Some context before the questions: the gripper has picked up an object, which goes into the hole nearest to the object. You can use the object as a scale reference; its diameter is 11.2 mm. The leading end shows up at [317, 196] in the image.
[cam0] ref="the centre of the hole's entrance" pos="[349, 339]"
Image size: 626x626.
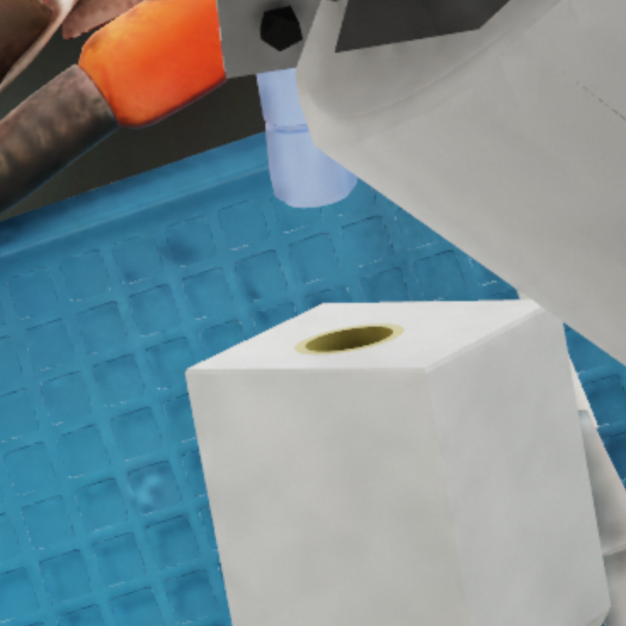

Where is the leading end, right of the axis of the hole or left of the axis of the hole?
left
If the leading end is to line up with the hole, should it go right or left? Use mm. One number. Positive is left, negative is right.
-0.8
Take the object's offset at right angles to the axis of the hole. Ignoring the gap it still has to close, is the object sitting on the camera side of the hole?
Yes
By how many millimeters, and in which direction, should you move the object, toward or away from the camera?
3.3 mm away from the camera
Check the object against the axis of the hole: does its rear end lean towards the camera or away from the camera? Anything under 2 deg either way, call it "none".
towards
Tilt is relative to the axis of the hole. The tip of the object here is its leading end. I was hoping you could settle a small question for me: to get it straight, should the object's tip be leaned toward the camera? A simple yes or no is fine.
Yes
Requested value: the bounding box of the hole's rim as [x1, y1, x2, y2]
[305, 326, 393, 351]
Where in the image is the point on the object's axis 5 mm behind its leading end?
[311, 160]
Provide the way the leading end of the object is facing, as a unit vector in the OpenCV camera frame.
[0.17, 0.94, 0.30]
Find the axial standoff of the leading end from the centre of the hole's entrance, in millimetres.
20.2
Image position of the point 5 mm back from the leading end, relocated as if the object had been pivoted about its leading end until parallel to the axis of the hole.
[310, 159]
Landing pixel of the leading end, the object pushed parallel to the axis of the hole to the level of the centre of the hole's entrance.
[344, 345]
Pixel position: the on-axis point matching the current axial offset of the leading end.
[322, 190]
